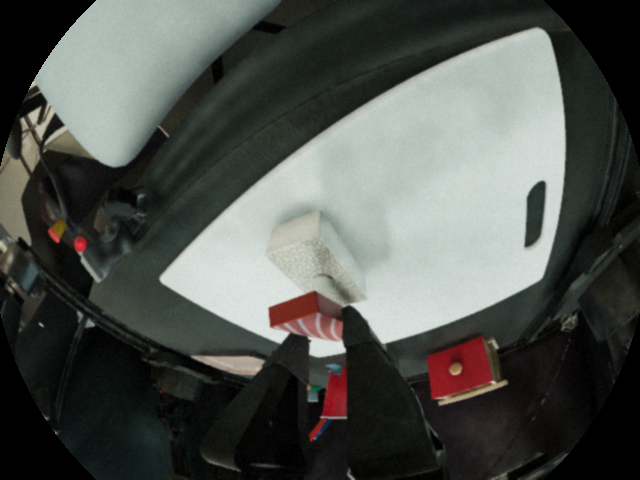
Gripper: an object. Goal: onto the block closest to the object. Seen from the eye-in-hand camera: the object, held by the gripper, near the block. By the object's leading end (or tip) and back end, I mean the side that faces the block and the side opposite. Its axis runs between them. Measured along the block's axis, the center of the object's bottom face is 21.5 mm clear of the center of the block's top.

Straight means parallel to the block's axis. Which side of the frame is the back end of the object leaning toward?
Right

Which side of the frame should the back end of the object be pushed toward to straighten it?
Left

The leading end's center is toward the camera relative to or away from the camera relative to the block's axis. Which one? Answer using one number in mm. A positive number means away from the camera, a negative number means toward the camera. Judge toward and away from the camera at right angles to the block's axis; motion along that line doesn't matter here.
0.4

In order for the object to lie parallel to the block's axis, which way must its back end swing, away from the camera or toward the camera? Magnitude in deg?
toward, 9°

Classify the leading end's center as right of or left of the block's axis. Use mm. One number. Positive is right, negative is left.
3.8
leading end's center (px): (328, 315)
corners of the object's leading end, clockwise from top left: (266, 307), (315, 289), (367, 319), (335, 329)
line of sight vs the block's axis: 56°
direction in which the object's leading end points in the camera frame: [-0.18, -0.79, 0.58]
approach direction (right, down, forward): [0.02, -0.71, 0.70]
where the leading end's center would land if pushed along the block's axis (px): (328, 283)
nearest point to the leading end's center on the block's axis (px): (321, 315)
